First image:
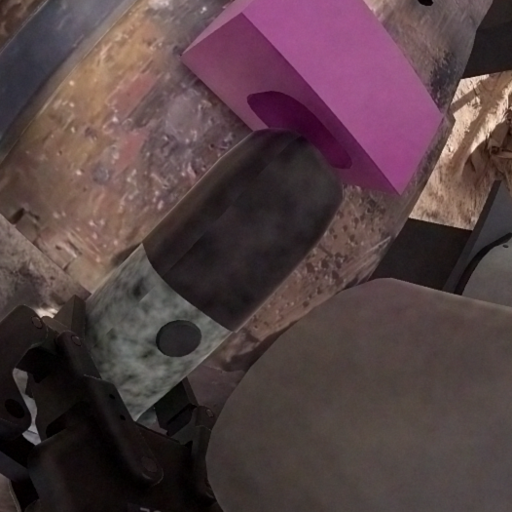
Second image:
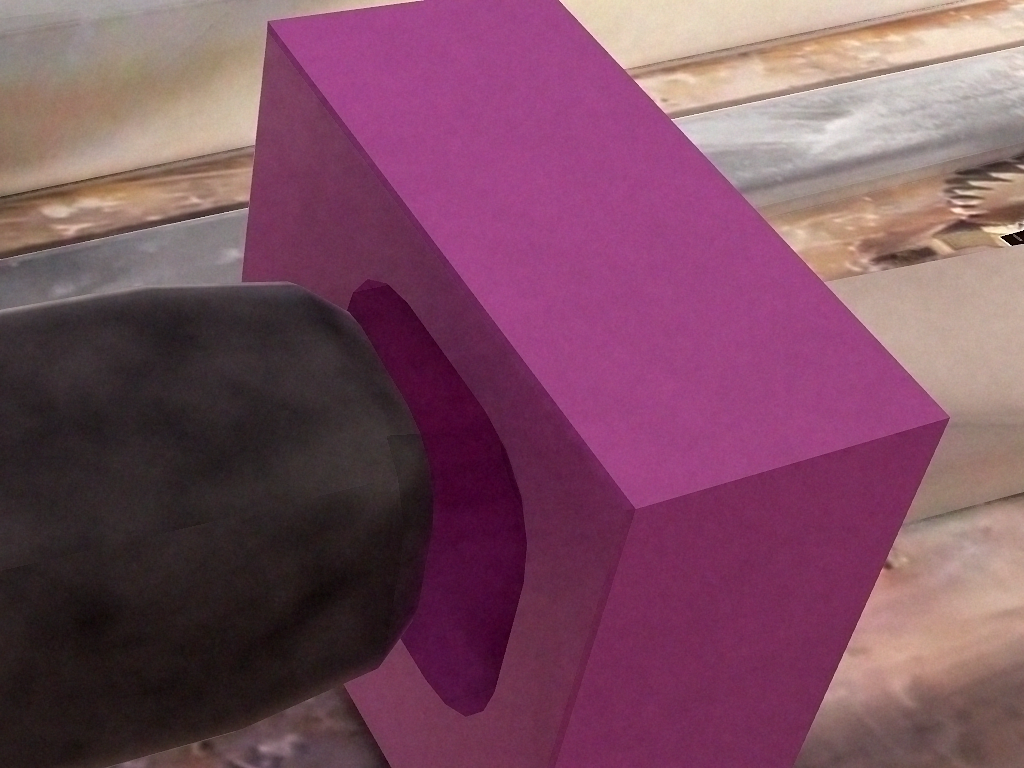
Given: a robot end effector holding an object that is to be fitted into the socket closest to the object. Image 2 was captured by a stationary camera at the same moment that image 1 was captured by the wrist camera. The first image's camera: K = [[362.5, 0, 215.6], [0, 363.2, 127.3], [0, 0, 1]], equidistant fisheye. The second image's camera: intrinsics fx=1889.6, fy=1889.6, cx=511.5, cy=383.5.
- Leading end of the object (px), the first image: [304, 157]
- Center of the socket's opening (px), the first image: [297, 131]
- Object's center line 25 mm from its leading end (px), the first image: [272, 193]
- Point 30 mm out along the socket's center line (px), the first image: [264, 174]
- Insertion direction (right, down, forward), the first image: [0.63, -0.75, 0.20]
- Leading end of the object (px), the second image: [369, 468]
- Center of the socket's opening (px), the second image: [416, 499]
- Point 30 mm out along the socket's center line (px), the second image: [244, 545]
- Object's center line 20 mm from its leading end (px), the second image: [244, 496]
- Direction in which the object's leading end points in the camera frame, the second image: [0.89, -0.19, 0.41]
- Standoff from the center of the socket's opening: 12.8 mm
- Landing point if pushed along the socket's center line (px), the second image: [444, 448]
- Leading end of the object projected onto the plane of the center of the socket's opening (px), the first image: [318, 138]
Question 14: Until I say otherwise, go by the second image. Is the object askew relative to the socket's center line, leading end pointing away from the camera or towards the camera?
Towards
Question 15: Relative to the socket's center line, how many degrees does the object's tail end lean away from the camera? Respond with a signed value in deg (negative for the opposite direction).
3
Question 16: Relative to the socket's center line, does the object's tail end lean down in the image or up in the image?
Up
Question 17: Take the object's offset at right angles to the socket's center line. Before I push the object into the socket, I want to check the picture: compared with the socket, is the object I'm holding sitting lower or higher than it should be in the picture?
higher
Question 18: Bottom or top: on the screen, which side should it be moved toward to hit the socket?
bottom
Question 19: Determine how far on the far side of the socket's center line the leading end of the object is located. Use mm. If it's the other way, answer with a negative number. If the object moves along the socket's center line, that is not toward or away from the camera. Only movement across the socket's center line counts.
-14.9
